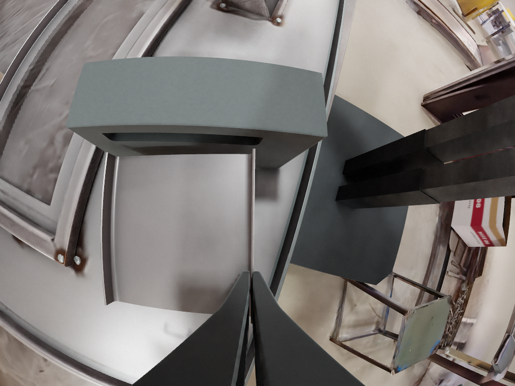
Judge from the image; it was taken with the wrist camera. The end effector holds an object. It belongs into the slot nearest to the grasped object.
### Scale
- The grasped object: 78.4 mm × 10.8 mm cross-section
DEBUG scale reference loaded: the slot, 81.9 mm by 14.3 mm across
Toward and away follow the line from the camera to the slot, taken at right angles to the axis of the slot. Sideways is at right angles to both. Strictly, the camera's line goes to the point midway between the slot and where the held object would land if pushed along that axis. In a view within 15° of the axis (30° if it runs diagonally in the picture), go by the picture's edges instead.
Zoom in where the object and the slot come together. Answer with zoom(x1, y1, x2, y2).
zoom(70, 70, 330, 330)
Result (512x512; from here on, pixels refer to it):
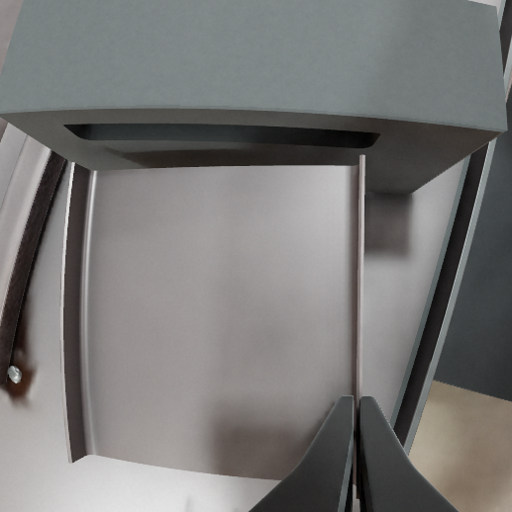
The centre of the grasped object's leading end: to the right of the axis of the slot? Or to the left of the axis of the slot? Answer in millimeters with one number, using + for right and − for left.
-1.6
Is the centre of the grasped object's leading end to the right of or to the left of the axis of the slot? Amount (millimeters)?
1.6 mm left
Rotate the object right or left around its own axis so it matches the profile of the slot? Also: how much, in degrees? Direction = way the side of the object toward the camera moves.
10 degrees right
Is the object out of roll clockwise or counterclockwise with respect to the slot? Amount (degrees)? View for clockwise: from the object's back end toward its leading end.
10 degrees counterclockwise
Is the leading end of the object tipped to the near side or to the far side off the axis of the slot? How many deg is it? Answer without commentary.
1 degree to the far side
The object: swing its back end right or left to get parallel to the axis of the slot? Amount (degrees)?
0 degrees
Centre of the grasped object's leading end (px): [208, 162]
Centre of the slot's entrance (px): [217, 133]
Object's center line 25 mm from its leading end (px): [202, 261]
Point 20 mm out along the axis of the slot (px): [211, 210]
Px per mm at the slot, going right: 3.9
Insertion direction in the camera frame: [0.02, -1.00, 0.09]
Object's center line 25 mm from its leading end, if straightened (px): [202, 261]
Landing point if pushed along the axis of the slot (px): [211, 133]
